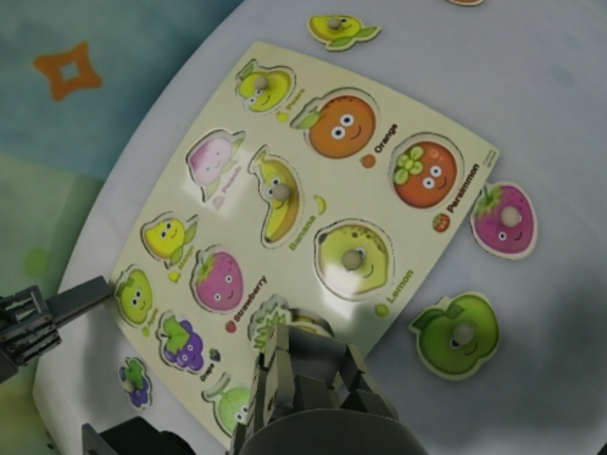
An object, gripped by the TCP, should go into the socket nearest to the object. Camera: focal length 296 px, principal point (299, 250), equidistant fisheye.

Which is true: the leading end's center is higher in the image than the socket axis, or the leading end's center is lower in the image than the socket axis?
lower
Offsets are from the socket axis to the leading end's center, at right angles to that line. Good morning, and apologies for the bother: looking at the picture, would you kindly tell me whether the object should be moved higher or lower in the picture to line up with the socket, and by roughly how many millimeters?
Higher, by 7.1 mm
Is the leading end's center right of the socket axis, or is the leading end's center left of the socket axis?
right
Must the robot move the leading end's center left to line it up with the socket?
yes
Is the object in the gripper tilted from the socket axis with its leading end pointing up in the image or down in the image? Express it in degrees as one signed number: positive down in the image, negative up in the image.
+2
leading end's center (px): (295, 352)
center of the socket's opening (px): (290, 339)
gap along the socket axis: 5.4 mm
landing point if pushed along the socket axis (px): (297, 350)
